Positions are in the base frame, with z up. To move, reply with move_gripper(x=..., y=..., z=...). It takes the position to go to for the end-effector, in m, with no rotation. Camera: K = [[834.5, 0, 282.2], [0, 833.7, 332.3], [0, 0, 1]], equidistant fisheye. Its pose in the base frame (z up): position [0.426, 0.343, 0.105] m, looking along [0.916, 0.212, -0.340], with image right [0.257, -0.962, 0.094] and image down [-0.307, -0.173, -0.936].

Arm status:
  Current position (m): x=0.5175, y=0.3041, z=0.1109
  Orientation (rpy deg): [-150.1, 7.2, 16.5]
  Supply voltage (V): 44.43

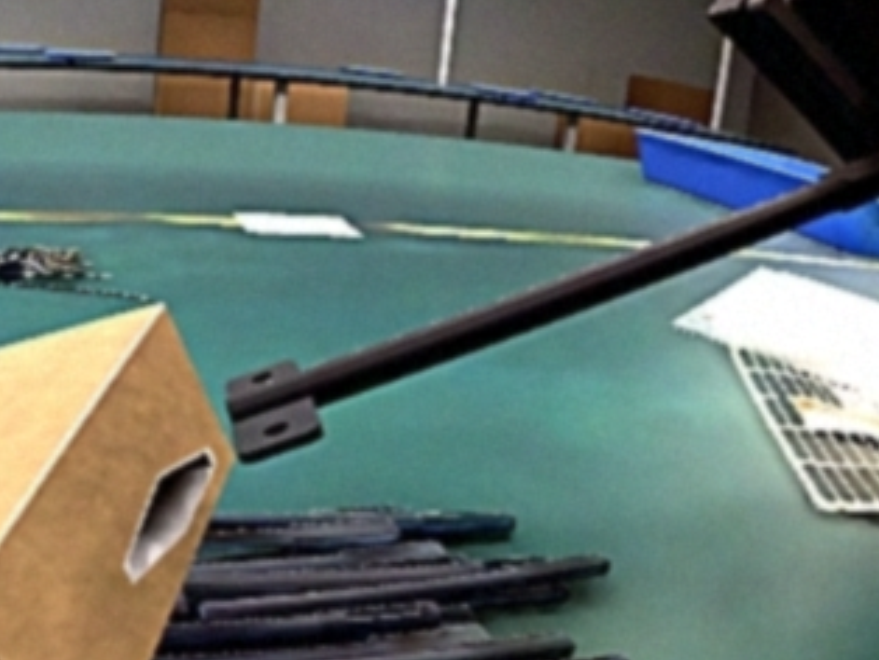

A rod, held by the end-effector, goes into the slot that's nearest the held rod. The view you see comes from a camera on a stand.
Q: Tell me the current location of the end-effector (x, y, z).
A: x=0.5175, y=0.3041, z=0.1109

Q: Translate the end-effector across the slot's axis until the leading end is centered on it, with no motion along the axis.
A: move_gripper(x=0.5179, y=0.3010, z=0.1038)
